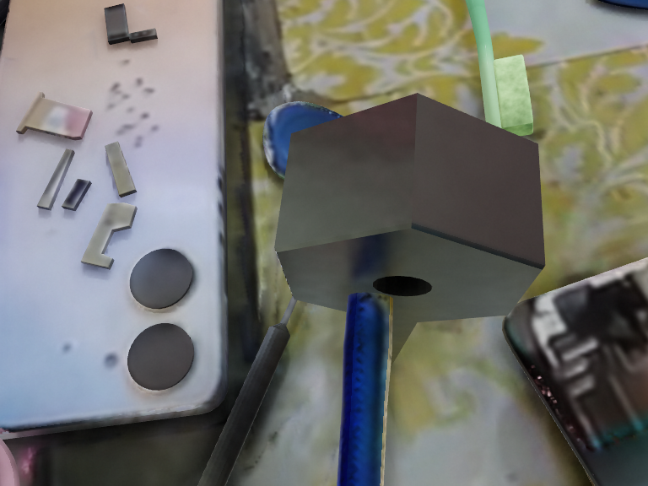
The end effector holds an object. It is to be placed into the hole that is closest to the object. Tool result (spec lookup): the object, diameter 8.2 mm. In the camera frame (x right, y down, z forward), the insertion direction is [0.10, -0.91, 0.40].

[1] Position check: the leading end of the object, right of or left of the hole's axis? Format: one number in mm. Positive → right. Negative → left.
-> -5.3

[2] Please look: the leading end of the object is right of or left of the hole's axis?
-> Left

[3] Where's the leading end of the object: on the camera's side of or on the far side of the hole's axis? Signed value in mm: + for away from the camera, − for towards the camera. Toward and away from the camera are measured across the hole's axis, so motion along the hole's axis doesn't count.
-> 3.4

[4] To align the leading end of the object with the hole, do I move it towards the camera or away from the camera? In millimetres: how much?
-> 3.4 mm towards

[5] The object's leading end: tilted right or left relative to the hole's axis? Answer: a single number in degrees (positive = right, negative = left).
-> -0.7

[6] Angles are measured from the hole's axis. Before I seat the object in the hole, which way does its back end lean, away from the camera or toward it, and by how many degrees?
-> Away from the camera, by 4.6 degrees.

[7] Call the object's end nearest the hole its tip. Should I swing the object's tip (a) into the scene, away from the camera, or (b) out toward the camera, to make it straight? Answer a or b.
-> a
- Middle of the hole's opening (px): (402, 286)
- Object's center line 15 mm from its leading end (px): (365, 385)
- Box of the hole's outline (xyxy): [372, 276, 432, 296]
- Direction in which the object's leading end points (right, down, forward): [0.08, -0.94, 0.33]
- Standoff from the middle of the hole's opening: 1.3 mm
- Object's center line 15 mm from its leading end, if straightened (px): (364, 384)
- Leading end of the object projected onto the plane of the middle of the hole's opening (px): (370, 290)
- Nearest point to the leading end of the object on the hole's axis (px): (401, 293)
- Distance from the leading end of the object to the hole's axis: 6.3 mm
